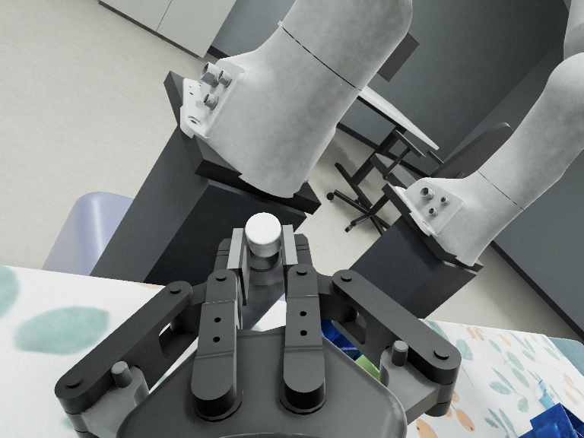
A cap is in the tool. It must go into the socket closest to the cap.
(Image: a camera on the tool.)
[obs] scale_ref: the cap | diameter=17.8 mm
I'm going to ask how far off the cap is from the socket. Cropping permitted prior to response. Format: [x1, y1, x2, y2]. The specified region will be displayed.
[210, 190, 310, 290]
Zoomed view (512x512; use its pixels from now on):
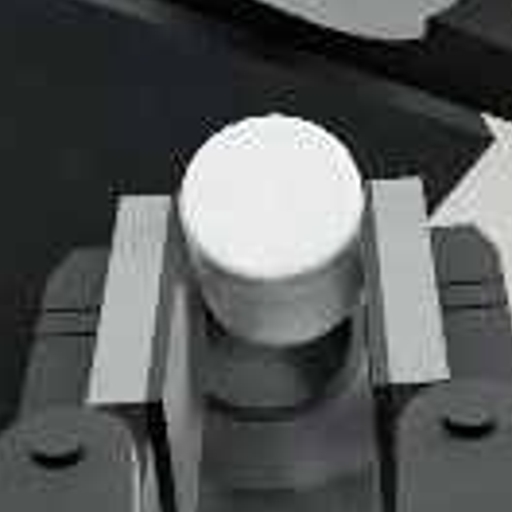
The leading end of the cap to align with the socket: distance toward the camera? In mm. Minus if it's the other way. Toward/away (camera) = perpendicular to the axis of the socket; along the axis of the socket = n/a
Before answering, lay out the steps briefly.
Leading end at (281, 267), socket at (262, 328)
Gap along the axis ≈ 11.4 mm
Pushed straight in, it lands at (278, 324)
Its miss has a component of 4.8 px away from the camera
Scale that way ≈ 7.81 px/mm
Offset = 4.8 / 7.81 = 0.6 mm
So: 0.6
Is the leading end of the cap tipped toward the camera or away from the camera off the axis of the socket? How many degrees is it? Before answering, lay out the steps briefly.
Leading end at (281, 267)
10 mm back along its center line: (275, 228)
If it were straight, that would be at (285, 212)
The difference has a component of 15.5 px toward the camera
At about 8.17 px/mm, that's 15.5 / 8.17 = 1.9 mm
Its back end leans asin(1.9 / 10) = 11° that way, so its leading end points away from the camera
So: Away, 11°
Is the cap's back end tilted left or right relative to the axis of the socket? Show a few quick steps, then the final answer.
Leading end at (281, 267)
10 mm back along its center line: (275, 228)
If it were straight, that would be at (285, 212)
The difference has a component of 8.5 px left
At about 9.88 px/mm, that's 8.5 / 9.88 = 0.9 mm
Its back end leans asin(0.9 / 10) = 5° that way, so its leading end points right
So: Left
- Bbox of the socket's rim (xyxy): [172, 253, 352, 407]
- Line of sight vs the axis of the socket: 32°
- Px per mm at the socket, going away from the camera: 7.8
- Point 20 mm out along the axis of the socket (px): (267, 224)
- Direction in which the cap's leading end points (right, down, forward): [0.00, 0.44, 0.90]
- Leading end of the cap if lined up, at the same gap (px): (265, 271)
